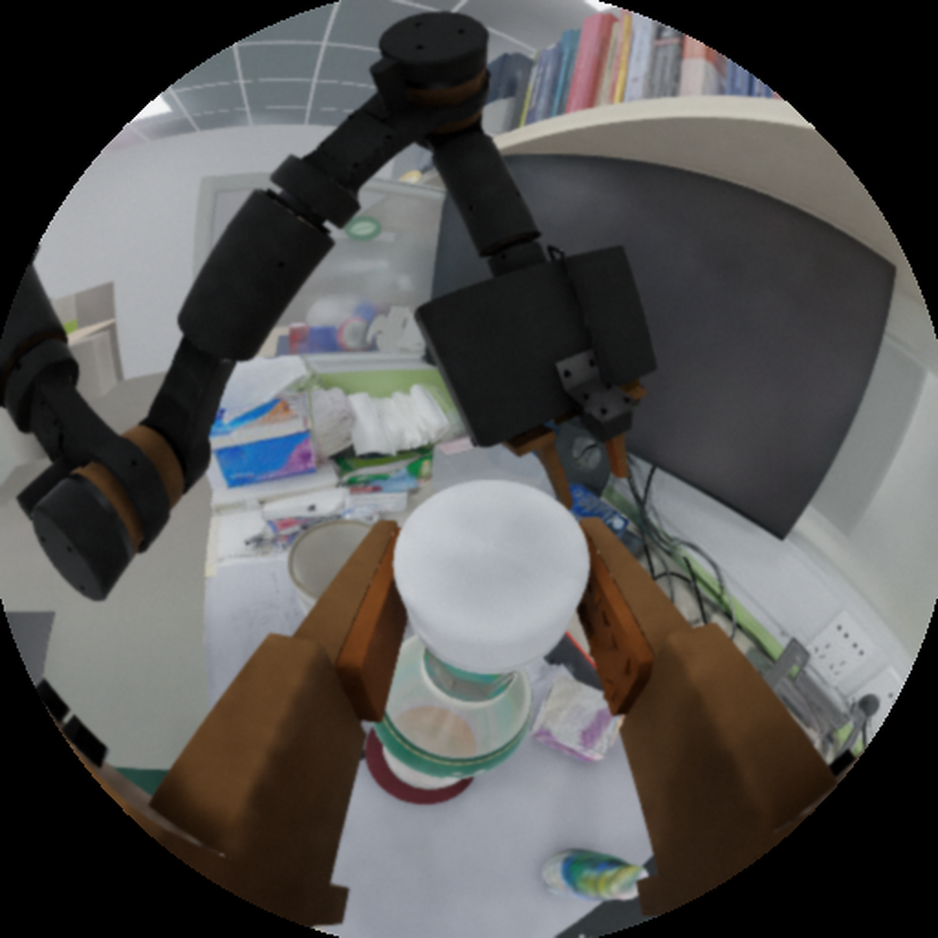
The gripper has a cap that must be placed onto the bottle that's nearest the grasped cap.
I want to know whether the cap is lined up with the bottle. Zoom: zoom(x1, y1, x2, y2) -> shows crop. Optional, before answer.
zoom(310, 410, 670, 770)
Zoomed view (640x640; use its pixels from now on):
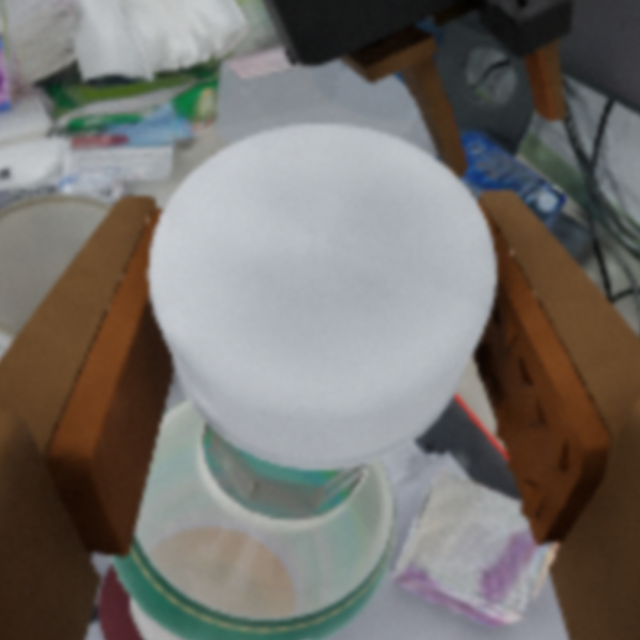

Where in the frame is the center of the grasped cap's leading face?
(320, 327)

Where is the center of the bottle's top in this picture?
(297, 418)

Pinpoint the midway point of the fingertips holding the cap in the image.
(318, 253)

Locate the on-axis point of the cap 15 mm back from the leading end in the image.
(323, 249)

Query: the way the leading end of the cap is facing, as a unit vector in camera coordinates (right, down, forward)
[0.04, 0.73, 0.68]

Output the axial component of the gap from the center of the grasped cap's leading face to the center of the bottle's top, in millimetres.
29.7 mm

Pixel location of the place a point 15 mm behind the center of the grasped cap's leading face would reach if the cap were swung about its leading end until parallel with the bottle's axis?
(357, 225)

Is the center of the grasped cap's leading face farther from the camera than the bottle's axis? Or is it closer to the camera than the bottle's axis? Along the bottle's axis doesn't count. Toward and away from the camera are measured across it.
closer

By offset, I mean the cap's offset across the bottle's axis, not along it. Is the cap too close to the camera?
Yes.

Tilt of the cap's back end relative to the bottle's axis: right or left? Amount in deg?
left, 7°

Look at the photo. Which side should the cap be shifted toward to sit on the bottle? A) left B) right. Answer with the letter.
B

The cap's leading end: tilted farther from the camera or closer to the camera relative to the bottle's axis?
farther

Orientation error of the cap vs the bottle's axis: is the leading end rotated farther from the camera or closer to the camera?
farther

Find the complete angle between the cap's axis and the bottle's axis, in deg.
16°
